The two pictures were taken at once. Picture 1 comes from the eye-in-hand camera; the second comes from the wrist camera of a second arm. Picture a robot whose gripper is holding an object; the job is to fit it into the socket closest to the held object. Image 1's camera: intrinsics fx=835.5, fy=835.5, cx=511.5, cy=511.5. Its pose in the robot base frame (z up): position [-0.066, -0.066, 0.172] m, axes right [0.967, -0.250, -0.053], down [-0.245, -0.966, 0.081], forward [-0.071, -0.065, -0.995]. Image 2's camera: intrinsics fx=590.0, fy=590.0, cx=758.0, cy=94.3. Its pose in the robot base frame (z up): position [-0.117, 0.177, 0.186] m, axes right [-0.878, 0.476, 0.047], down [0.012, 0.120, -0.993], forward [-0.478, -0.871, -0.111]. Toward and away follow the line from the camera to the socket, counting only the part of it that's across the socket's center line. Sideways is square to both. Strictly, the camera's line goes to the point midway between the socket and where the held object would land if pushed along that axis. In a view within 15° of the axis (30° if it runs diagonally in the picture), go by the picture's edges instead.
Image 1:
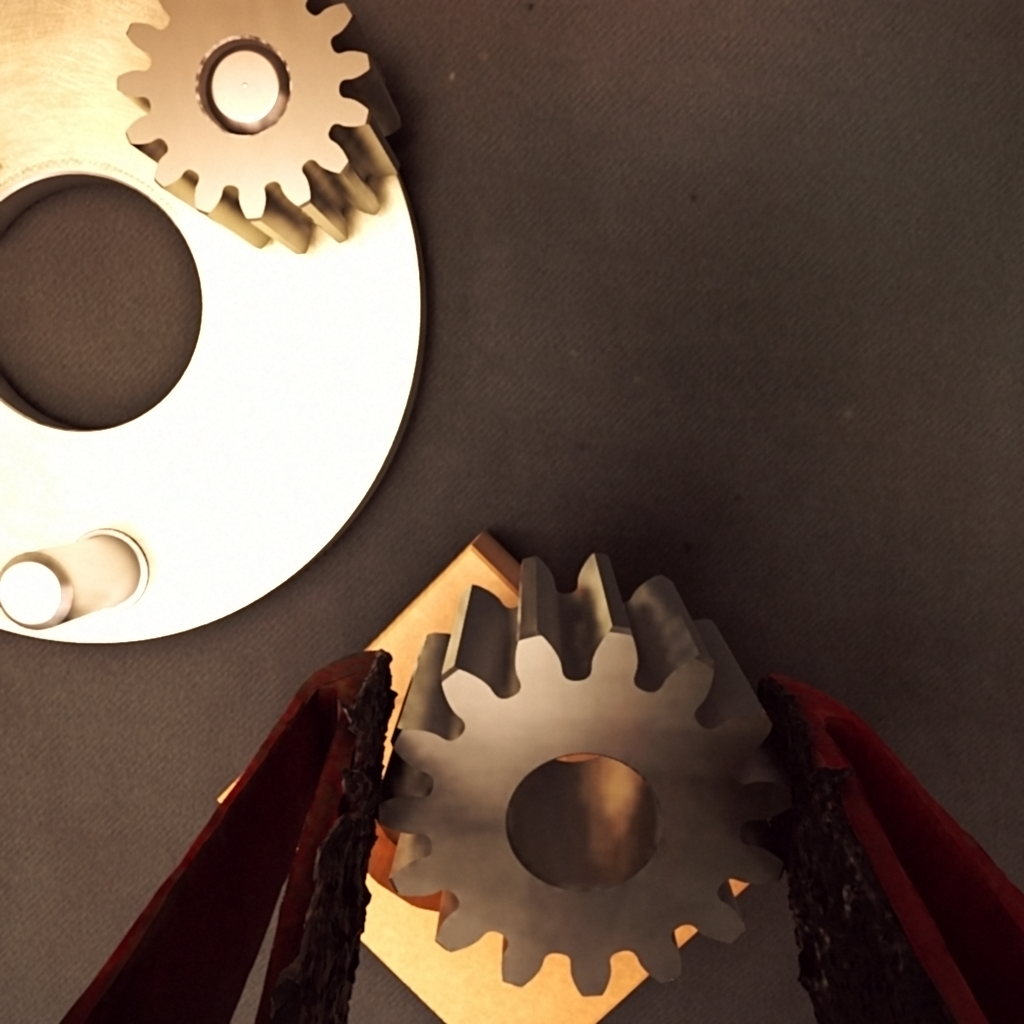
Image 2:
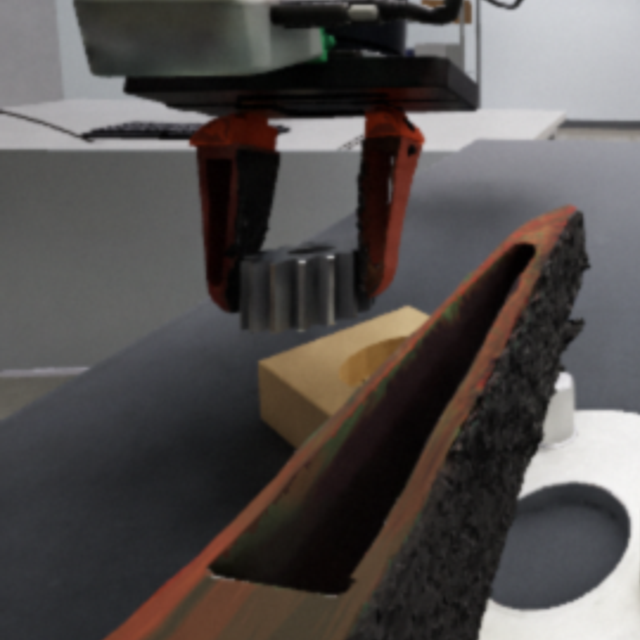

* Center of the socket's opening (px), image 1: (456, 800)
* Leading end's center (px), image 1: (572, 707)
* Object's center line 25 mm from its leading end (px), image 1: (583, 822)
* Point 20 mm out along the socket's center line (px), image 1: (441, 855)
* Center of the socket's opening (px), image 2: (395, 359)
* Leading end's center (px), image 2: (311, 314)
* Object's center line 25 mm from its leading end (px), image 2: (311, 250)
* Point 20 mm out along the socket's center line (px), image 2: (394, 318)
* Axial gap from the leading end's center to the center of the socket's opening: 38 mm
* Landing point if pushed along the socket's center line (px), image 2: (314, 404)
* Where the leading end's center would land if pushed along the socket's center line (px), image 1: (568, 639)
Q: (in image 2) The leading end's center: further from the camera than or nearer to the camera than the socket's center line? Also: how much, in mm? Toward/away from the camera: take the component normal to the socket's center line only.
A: Nearer, 21 mm
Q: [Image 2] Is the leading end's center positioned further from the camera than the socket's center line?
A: No
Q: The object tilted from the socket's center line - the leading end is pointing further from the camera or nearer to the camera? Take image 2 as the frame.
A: Nearer
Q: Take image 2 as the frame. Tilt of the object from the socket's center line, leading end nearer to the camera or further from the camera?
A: Nearer
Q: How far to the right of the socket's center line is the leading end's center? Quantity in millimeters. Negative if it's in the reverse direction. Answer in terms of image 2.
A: -29
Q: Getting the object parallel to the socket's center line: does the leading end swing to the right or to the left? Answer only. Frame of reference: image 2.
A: Right
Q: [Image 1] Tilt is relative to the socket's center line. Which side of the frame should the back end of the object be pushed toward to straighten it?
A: Left
